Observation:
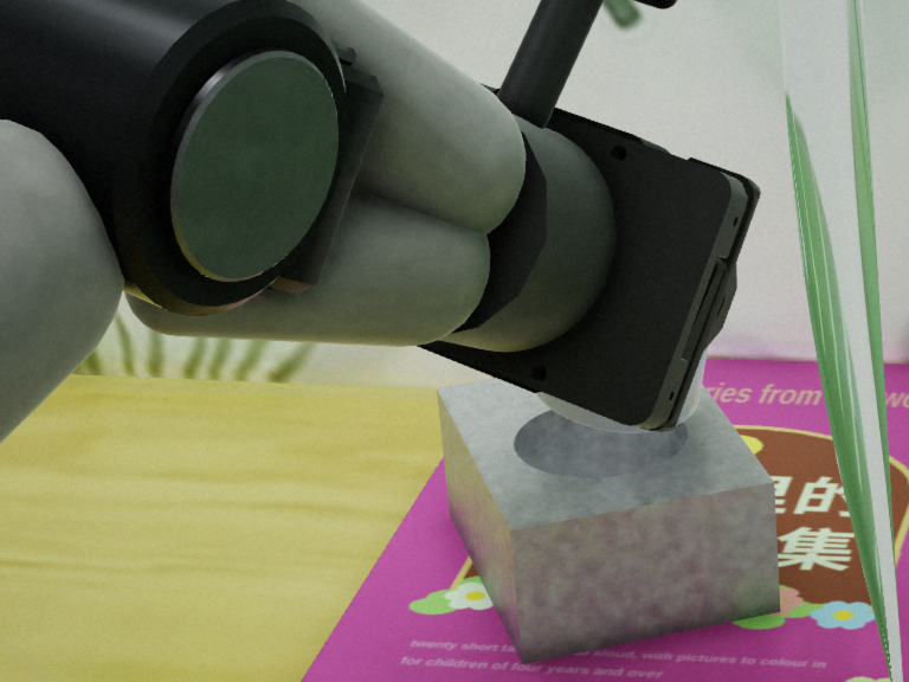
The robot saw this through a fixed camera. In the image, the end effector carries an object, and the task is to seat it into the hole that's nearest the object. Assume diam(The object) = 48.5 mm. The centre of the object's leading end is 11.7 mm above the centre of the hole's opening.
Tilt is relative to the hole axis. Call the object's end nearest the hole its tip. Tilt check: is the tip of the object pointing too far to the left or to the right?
left
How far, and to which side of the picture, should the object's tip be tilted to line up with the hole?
12° to the right
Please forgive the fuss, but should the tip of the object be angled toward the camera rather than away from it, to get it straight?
Yes
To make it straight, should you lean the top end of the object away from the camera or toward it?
away
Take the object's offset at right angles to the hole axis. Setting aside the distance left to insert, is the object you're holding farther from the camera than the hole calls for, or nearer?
Farther
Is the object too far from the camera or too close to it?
Too far from the camera, by 5.9 mm.
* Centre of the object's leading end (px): (613, 390)
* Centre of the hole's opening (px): (600, 437)
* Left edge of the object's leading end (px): (528, 380)
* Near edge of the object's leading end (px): (615, 434)
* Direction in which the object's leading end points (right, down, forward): [-0.12, 0.87, 0.49]
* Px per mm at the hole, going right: 3.5
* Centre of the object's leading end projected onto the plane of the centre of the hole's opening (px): (615, 427)
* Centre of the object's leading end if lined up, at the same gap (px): (597, 400)
